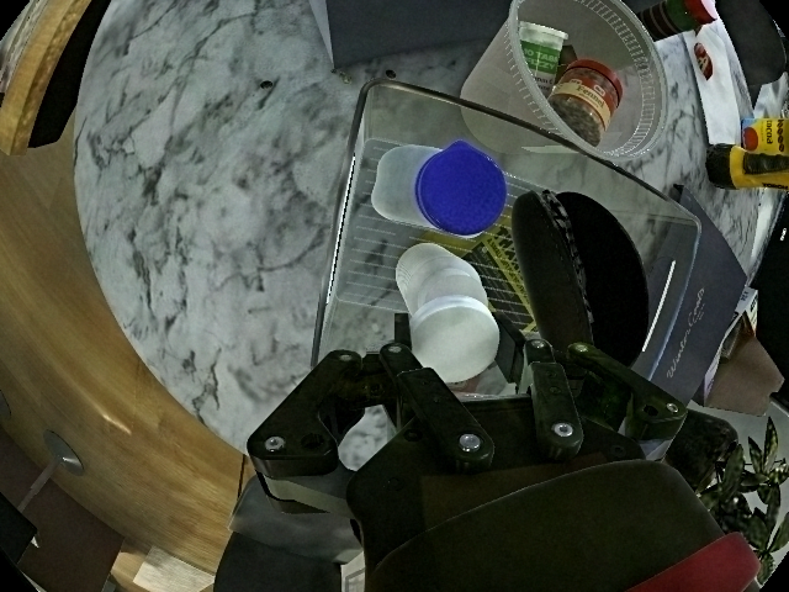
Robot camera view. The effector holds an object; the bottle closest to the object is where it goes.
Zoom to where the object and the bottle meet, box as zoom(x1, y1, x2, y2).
zoom(340, 270, 530, 460)
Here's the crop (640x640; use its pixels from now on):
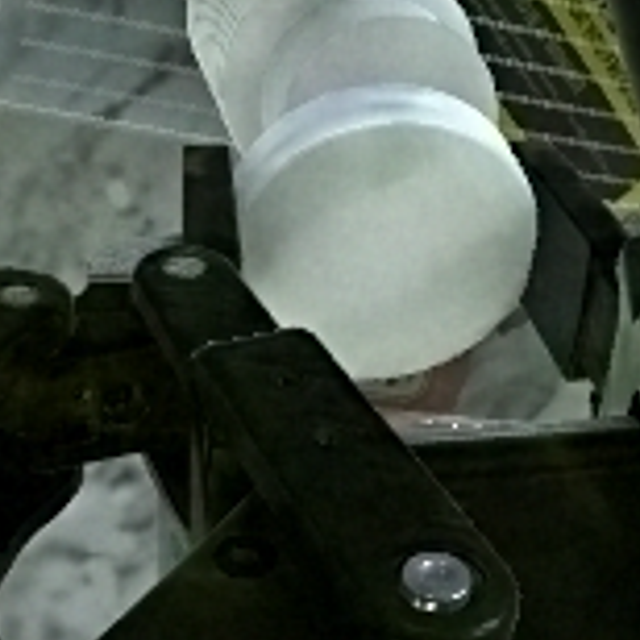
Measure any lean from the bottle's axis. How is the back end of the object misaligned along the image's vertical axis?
Tilted down
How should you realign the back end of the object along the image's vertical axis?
Tilt it up
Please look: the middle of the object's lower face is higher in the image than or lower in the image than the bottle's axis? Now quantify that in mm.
lower, 4.4 mm
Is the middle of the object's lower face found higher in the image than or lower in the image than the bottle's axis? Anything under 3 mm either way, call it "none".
lower
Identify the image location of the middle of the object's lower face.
(373, 219)
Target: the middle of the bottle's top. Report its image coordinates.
(391, 126)
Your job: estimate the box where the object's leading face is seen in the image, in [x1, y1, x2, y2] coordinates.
[220, 83, 520, 336]
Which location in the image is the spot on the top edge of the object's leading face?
(387, 81)
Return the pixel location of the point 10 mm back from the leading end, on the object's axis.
(384, 257)
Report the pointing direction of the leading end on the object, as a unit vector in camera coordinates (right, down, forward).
[-0.01, -0.45, 0.89]
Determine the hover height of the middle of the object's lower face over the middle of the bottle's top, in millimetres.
28.5 mm
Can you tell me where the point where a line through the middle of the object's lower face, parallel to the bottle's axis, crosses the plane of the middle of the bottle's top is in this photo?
(329, 152)
